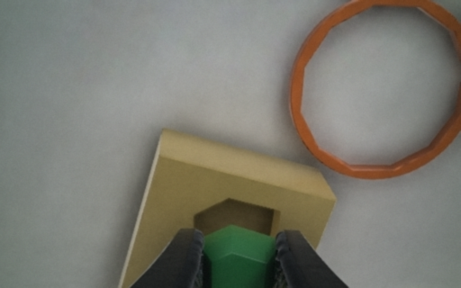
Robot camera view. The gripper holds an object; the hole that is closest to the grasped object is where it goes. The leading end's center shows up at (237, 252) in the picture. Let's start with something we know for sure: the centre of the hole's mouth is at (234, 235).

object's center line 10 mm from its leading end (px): (237, 270)
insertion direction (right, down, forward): [-0.08, -0.34, 0.94]
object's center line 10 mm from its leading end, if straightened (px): (241, 276)
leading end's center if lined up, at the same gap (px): (237, 251)
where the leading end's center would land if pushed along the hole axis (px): (234, 236)

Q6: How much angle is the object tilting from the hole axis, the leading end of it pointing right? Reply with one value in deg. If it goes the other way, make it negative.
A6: 4

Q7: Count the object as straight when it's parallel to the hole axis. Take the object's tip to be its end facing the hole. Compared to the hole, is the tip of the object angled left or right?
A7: Right.

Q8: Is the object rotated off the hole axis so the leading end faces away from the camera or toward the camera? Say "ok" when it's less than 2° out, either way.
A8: away

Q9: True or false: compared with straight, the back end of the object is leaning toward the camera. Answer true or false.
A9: true
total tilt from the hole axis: 11°
